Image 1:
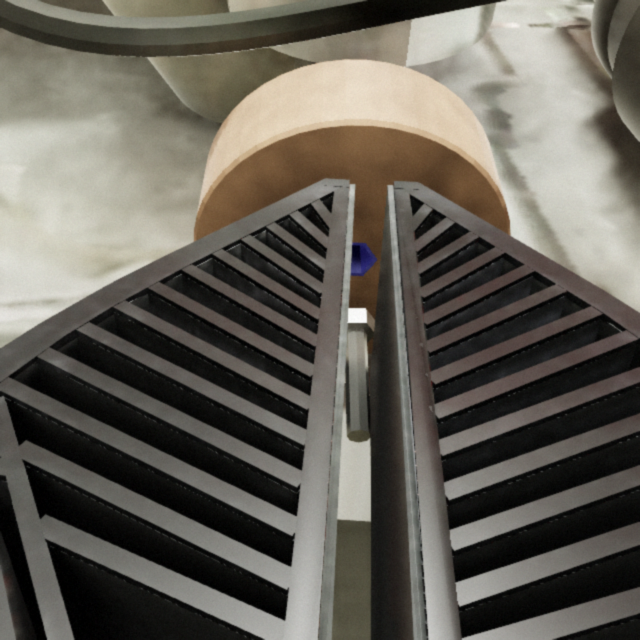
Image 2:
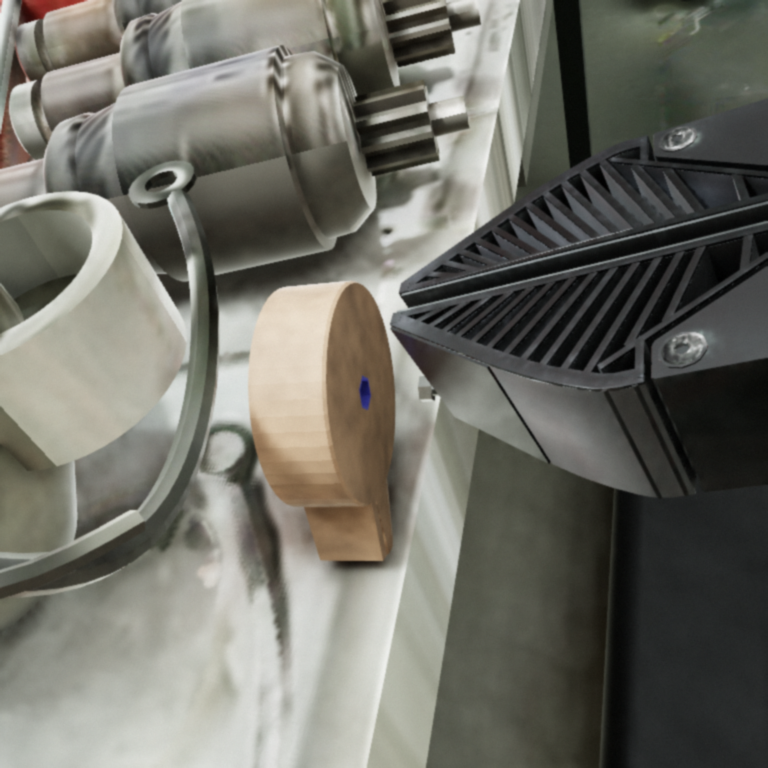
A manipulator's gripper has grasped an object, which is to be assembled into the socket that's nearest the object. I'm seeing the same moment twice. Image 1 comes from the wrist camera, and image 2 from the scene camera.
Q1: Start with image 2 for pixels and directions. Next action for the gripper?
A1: It's lined up and straight, so slide it straight in.
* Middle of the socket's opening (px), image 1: [351, 259]
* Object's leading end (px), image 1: [354, 319]
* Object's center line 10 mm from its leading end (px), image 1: [357, 384]
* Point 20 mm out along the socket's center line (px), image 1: [355, 375]
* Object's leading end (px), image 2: [420, 389]
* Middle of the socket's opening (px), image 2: [365, 392]
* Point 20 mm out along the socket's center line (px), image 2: [466, 387]
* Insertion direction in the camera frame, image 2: [-0.96, 0.05, 0.28]
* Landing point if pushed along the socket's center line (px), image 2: [365, 391]
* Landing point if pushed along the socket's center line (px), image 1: [352, 259]
